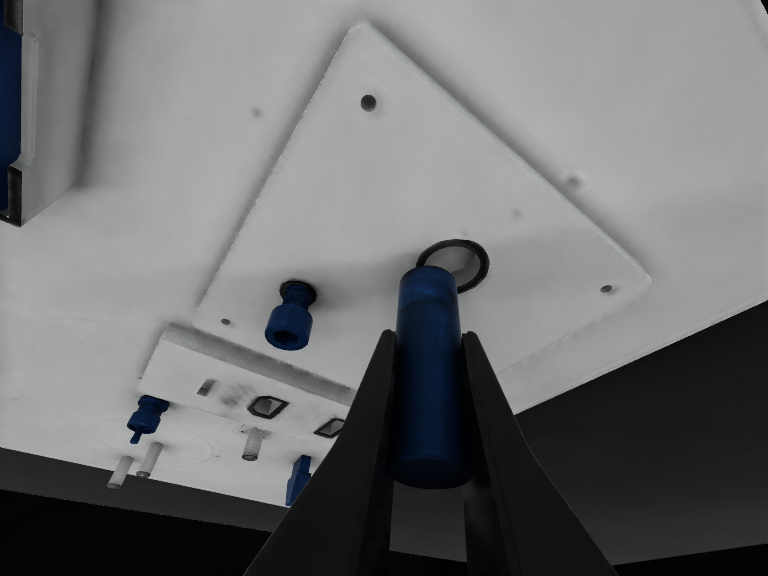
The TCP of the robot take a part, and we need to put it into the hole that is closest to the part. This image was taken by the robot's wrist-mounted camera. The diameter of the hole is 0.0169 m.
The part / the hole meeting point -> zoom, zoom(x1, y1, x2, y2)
zoom(230, 130, 620, 520)
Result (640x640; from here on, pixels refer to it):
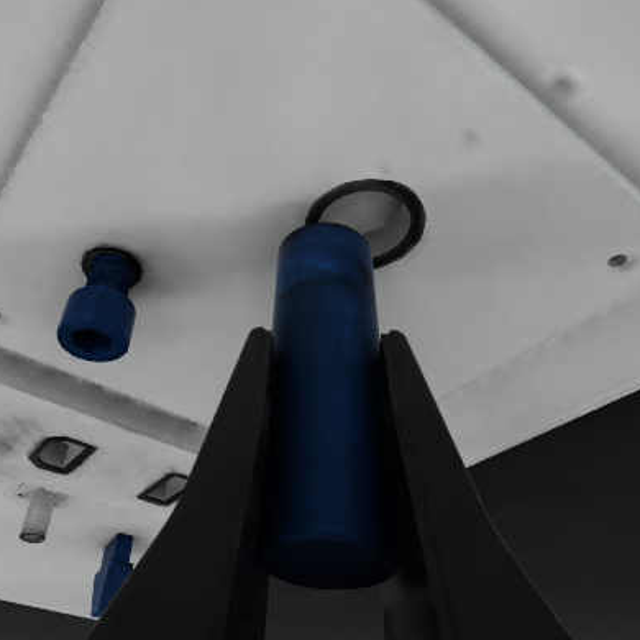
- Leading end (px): (324, 255)
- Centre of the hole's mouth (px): (363, 228)
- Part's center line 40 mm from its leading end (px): (325, 482)
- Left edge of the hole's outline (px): (317, 234)
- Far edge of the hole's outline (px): (367, 261)
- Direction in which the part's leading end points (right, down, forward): [0.08, -0.69, 0.72]
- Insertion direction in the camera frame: [0.03, -0.70, 0.72]
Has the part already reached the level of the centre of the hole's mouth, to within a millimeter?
No
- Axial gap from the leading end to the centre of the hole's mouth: 8.7 mm
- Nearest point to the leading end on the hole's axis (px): (369, 261)
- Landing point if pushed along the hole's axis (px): (321, 222)
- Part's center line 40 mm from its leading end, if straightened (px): (344, 483)
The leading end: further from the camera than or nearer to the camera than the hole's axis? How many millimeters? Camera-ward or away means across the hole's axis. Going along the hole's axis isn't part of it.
Nearer, 2.7 mm
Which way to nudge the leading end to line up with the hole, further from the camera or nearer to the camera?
Further
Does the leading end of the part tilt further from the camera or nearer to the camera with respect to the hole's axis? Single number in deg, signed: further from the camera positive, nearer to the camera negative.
+1
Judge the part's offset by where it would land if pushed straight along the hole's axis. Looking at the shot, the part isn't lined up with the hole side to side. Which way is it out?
Left
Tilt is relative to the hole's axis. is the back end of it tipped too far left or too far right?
left
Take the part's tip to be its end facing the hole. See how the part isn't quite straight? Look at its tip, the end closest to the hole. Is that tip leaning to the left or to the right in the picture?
Right
